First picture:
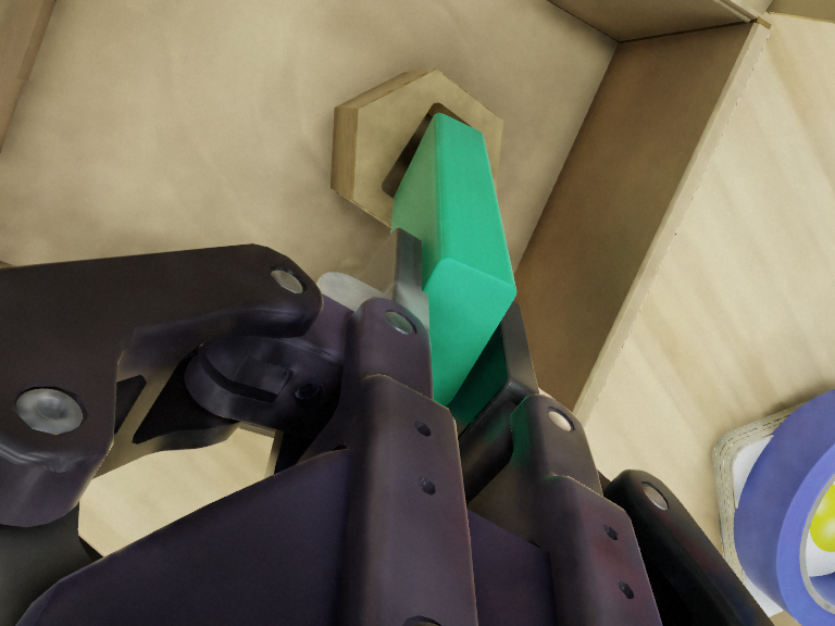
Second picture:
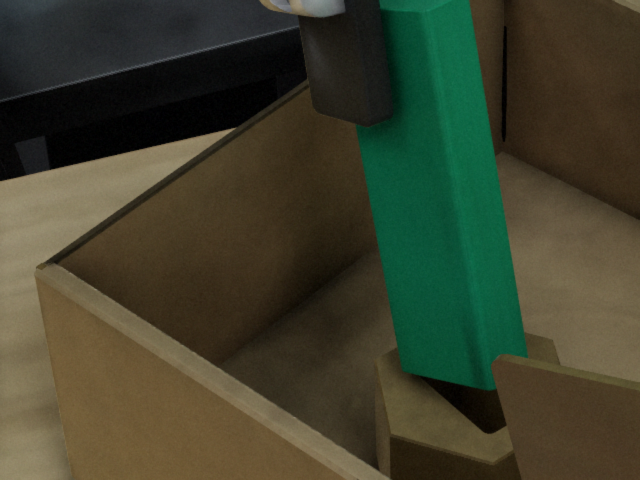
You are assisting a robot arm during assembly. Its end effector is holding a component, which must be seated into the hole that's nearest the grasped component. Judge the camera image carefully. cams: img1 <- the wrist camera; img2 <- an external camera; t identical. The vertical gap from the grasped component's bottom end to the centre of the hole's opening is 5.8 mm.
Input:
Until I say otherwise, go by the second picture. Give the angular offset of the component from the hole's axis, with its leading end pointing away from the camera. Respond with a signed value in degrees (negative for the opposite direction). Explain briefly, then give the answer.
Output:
If it were straight, the component would be seen about 45° from end-on
It's seen about 65° from end-on
Its back end leans 65 - 45 = 20° away from the camera, so its leading end points towards the camera
Answer: -20

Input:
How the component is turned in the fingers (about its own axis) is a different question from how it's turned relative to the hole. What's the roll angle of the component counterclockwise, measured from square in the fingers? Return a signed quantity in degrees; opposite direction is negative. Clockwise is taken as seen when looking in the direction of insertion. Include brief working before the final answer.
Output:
Across its leading end, its midline runs from (419, 358) to (512, 378)
Square in the fingers, that would run from (426, 354) to (505, 382)
So it's rolled about 10° counterclockwise
Answer: 10

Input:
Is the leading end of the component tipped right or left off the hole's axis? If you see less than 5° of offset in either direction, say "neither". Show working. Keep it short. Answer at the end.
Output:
Leading end at (465, 368)
50 mm back along its center line: (429, 168)
If it were straight, that would be at (467, 204)
The difference has a component of 39.6 px left
At about 4.54 px/mm, that's 39.6 / 4.54 = 8.7 mm
Its back end leans asin(8.7 / 50) = 10° that way, so its leading end points right
Answer: Right

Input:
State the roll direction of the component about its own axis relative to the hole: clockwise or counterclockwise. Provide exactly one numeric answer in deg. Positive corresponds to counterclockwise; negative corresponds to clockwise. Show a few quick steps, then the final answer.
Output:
Across its leading end, its midline runs from (419, 358) to (512, 378)
Matched to the hole, that would run from (428, 353) to (504, 383)
So it's rolled about 11° counterclockwise
Answer: 11

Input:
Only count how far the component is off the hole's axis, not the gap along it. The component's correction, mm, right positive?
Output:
1.9 mm

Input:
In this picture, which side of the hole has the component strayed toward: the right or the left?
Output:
It has strayed toward the left.
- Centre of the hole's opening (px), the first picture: (429, 159)
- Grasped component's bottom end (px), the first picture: (437, 168)
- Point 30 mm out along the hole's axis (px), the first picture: (464, 168)
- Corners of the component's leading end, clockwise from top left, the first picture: (435, 109), (486, 133), (439, 222), (391, 200)
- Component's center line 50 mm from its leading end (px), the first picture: (441, 243)
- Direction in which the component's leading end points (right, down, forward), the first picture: [0.01, -0.50, 0.87]
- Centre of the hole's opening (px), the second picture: (473, 385)
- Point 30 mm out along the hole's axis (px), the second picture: (474, 291)
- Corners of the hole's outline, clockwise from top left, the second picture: (407, 366), (458, 336), (540, 405), (488, 436)
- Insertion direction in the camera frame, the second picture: [0.04, 0.75, 0.66]
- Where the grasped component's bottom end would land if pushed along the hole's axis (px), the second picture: (464, 386)
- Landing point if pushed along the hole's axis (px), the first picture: (431, 166)
